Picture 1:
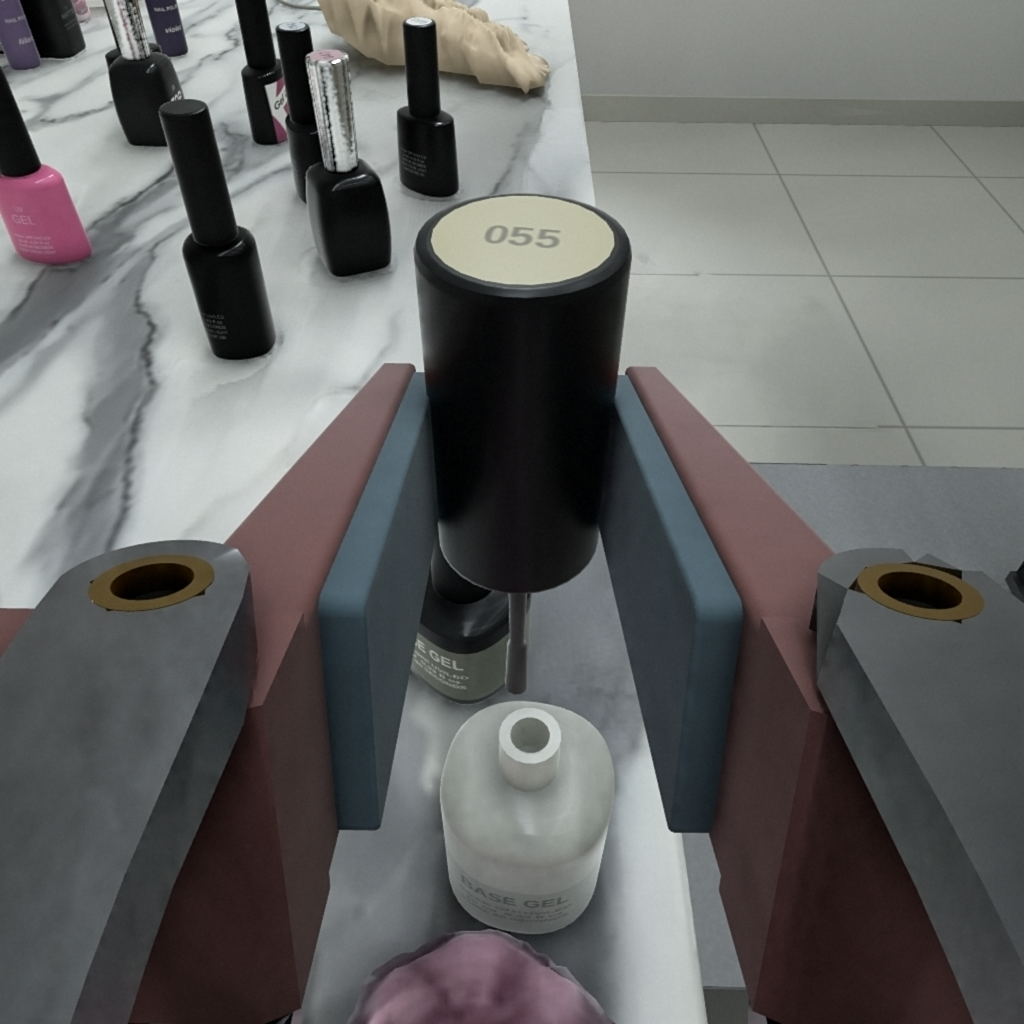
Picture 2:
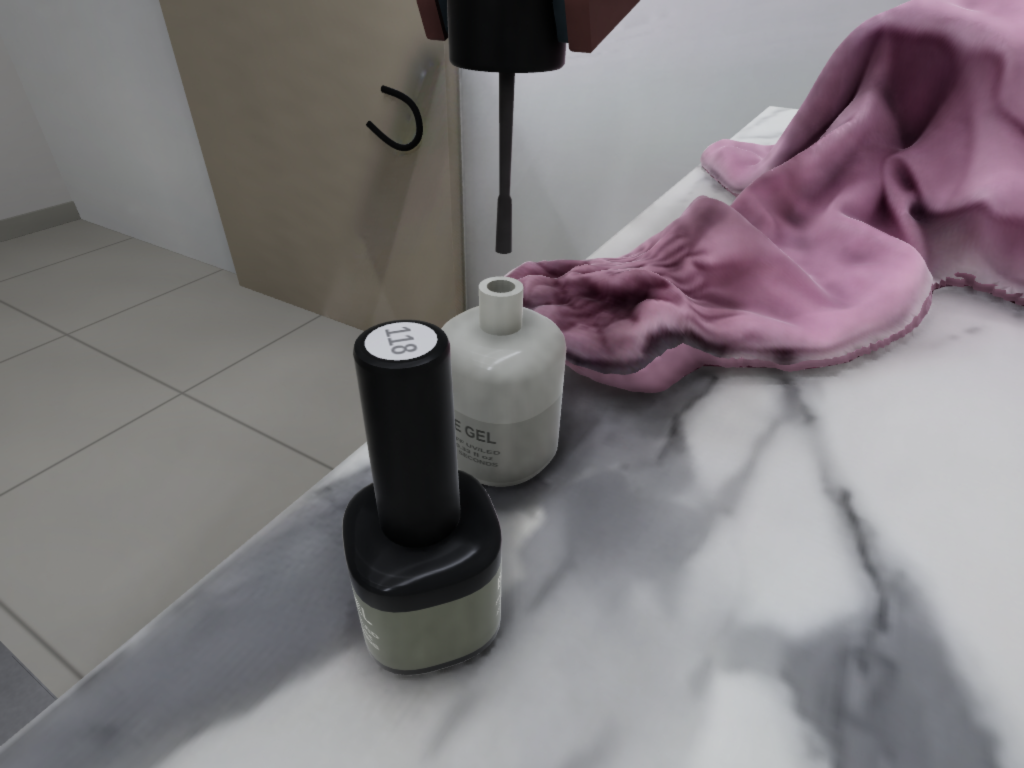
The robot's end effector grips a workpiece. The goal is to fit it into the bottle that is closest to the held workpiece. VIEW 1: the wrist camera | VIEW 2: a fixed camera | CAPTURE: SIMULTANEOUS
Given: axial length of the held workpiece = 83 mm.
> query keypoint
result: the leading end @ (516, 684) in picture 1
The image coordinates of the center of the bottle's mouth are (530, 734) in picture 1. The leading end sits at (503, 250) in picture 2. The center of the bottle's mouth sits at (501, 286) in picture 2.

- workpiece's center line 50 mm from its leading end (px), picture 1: (519, 472)
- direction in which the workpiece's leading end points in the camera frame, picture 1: [0.00, 0.70, 0.71]
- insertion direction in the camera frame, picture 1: [-0.01, 0.70, 0.71]
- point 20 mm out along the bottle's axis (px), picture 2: (501, 207)
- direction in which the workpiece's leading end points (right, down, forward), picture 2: [-0.03, 0.81, 0.59]
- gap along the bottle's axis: 11 mm
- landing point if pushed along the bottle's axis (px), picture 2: (503, 294)
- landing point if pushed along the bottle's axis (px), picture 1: (515, 718)
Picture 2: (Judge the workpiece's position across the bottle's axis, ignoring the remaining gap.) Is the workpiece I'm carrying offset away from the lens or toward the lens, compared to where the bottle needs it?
It's offset toward the lens.
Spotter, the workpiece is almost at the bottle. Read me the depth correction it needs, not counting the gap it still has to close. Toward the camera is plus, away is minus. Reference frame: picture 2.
-4 mm
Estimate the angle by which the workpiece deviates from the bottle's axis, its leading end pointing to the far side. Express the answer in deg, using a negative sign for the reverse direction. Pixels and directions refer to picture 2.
0
